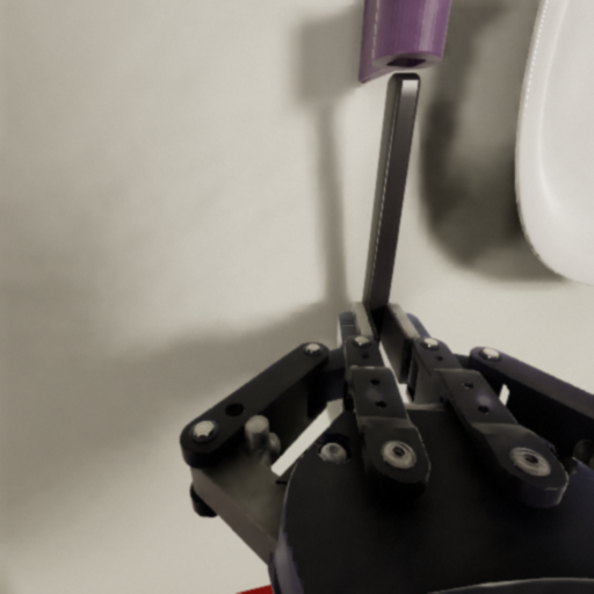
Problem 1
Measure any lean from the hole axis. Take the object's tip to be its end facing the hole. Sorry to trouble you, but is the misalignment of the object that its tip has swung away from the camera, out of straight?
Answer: No
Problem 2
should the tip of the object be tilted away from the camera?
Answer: yes
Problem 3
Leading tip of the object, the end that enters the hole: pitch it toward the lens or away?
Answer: Away
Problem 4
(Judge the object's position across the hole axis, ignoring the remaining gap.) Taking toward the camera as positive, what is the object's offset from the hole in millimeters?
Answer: -3 mm
